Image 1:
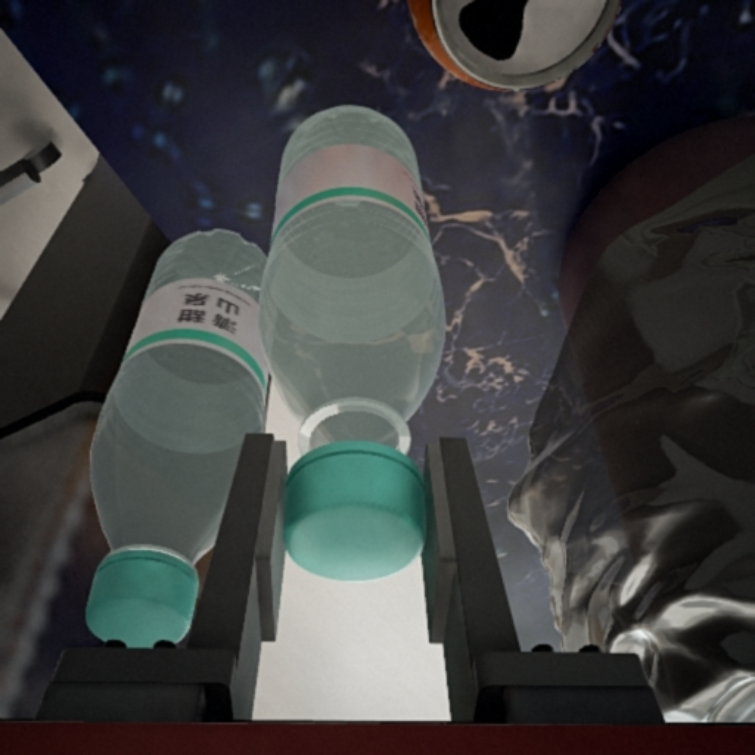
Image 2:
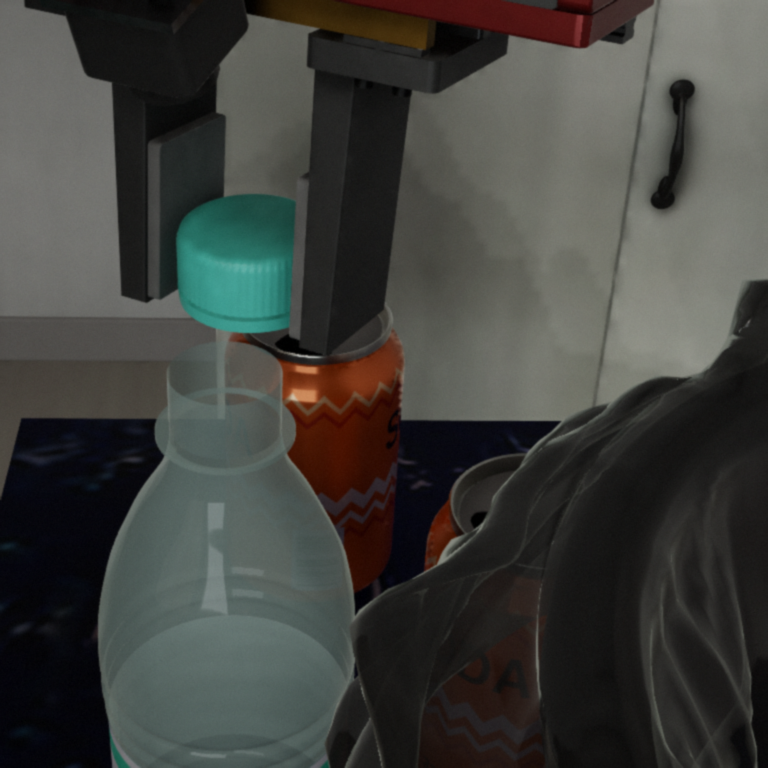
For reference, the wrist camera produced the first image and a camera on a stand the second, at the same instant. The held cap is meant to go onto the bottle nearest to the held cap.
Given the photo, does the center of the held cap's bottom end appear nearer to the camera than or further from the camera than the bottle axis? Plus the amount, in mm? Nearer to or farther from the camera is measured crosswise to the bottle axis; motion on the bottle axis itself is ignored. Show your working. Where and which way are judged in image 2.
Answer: Image 2: leading end at (253, 291), bottle at (225, 425)
Image 1: leading end at (354, 487), bottle at (354, 444)
Let g be the gap along the axis, d the offset away from image 2's camera, and s the offset to the right in image 2
s ≈ 6.6 mm
In image 2 it looks 29.9 mm out along the axis: 0.81 g + 0.59 d - 0.01 s = 29.9
In image 1 it looks 10.4 mm out along the axis: 0.71 g - 0.62 d - 0.34 s = 10.4
Solving: g = 28.3 mm, d = 12.0 mm
Answer: further, 12.0 mm
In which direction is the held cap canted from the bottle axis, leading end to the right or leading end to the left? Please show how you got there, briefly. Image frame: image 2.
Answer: Leading end at (253, 291)
10 mm back along its center line: (252, 253)
If it were straight, that would be at (253, 252)
The difference has a component of 1.8 px to the left
At about 4.56 px/mm, that's 1.8 / 4.56 = 0.4 mm
Its tail end leans asin(0.4 / 10) = 2° that way, so its leading end points to the right
Answer: right
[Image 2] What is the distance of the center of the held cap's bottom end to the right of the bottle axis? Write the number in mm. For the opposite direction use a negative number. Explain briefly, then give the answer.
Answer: Leading end at (253, 291), bottle at (225, 425)
Gap along the axis ≈ 28.2 mm
Pushed straight on, it lands at (253, 395)
Its miss has a component of 28.6 px to the right
Scale that way ≈ 4.34 px/mm
Offset = 28.6 / 4.34 = 6.6 mm
Answer: 6.6
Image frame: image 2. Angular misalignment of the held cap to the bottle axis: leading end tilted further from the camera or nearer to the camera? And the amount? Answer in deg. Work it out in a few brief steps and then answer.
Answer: If it were straight, the held cap would be seen about 59° from end-on
It's seen about 58° from end-on
Its tail end leans 59 - 58 = 1° nearer to the camera, so its leading end points further from the camera
Answer: further, 1°
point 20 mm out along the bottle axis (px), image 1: (355, 498)
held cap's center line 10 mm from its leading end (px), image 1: (354, 521)
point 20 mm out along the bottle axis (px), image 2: (224, 351)
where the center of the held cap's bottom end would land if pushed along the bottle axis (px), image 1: (353, 408)
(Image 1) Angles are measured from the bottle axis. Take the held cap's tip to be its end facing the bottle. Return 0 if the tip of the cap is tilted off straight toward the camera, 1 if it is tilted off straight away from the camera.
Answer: 0
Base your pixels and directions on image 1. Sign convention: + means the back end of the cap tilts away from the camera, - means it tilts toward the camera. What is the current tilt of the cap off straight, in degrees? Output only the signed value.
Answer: +3
